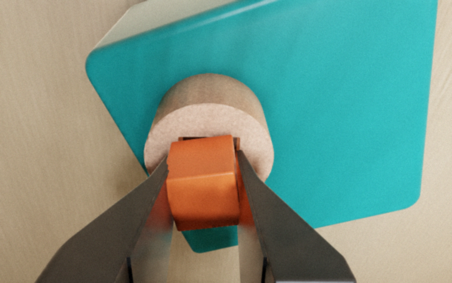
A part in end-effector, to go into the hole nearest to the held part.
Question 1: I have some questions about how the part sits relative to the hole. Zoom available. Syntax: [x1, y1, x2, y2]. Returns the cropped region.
[140, 50, 280, 190]
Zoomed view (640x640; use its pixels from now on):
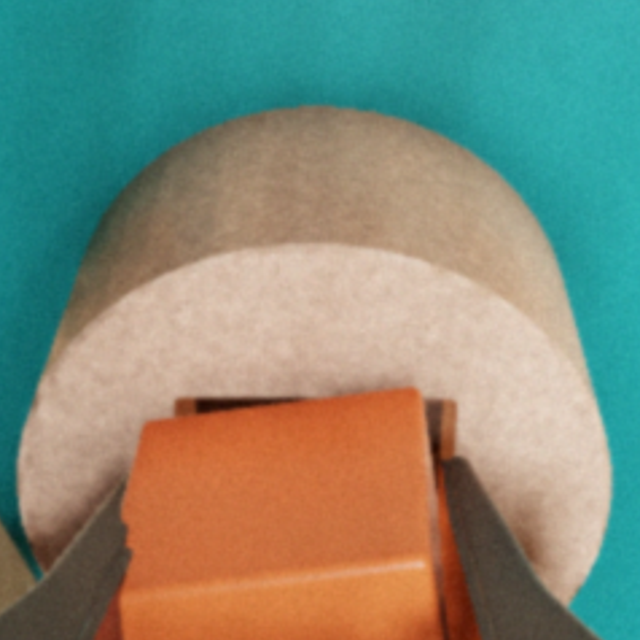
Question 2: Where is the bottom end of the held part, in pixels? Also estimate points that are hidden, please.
(304, 515)
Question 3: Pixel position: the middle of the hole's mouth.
(316, 512)
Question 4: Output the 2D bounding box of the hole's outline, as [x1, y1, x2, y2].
[172, 397, 458, 615]
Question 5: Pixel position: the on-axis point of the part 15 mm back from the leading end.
(298, 604)
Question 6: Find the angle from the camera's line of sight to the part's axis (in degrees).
36.3°
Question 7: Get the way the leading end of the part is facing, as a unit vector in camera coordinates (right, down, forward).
[-0.01, -0.53, 0.85]
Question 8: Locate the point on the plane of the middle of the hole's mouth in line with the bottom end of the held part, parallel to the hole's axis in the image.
(305, 501)
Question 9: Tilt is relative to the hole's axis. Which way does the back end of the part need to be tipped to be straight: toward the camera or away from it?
The back end needs to be tipped away from the camera.
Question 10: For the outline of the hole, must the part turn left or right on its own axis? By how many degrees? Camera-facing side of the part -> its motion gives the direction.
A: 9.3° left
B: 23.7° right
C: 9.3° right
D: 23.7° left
C
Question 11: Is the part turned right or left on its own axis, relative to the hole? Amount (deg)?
left, 9.3°
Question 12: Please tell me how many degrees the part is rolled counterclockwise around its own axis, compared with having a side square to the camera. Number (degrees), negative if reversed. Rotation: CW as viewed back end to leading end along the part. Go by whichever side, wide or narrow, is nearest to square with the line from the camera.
13.1
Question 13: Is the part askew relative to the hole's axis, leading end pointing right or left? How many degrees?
right, 0.9°
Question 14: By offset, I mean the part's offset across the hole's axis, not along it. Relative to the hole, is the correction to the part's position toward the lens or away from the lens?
Away from the lens
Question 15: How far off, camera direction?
1 mm too close to the camera.
